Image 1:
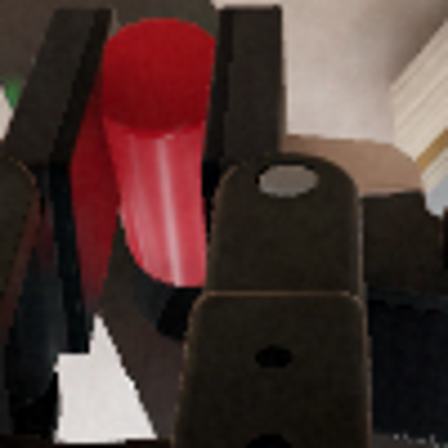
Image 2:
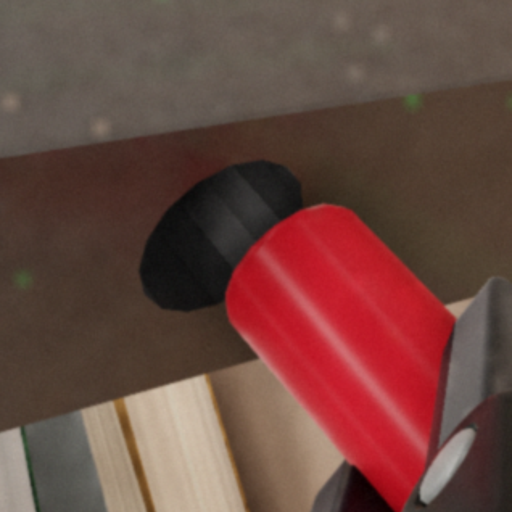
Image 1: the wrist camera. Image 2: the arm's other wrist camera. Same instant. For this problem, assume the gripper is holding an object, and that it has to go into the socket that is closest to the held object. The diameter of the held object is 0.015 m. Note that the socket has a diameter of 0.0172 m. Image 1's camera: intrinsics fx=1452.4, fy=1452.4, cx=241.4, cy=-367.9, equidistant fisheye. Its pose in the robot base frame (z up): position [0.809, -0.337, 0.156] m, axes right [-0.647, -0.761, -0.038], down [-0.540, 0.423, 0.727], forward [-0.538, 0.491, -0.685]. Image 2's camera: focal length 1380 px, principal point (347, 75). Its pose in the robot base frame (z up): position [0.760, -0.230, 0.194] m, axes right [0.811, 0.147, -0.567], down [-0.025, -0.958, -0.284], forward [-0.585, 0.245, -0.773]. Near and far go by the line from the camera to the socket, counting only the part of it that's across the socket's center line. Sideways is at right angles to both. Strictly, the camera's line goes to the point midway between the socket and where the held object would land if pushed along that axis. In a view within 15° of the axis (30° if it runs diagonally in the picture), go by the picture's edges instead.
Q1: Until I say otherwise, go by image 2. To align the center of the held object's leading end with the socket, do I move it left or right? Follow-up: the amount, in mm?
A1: 3.0 mm left
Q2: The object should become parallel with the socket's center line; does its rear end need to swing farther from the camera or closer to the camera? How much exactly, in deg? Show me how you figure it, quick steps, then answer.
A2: Leading end at (285, 260)
10 mm back along its center line: (352, 334)
If it were straight, that would be at (346, 331)
The difference has a component of 6.3 px farther from the camera
At about 5.79 px/mm, that's 6.3 / 5.79 = 1.1 mm
Its rear end leans asin(1.1 / 10) = 6° that way, so its leading end points closer to the camera
=> 6 degrees closer
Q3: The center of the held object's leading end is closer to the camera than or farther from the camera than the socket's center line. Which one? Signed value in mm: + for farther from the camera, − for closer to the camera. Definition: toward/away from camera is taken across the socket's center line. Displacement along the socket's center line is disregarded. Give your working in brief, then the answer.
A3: Image 2: leading end at (285, 260), socket at (223, 237)
Image 1: leading end at (190, 237), socket at (202, 281)
Let g be the gap along the axis, d the offset away from image 2's camera, and s the offset to the right in image 2
s ≈ 3.0 mm
In image 2 it looks 5.2 mm out along the axis: 0.8 g + 0.6 d - 0.01 s = 5.2
In image 1 it looks 0.2 mm across the axis (right is positive): 0.64 d - 0.77 s = 0.2
Solving: g = 3.6 mm, d = 3.9 mm
=> +3.9
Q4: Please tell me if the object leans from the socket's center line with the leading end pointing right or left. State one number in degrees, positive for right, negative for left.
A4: -1
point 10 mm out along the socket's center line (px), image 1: (194, 256)
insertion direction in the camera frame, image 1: [0.07, 0.69, 0.72]
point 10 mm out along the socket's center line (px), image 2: (282, 309)
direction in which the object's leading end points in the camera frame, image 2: [-0.62, -0.59, 0.53]
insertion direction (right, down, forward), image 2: [-0.57, -0.55, 0.62]
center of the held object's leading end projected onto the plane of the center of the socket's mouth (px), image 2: (264, 235)
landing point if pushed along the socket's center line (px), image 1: (192, 246)
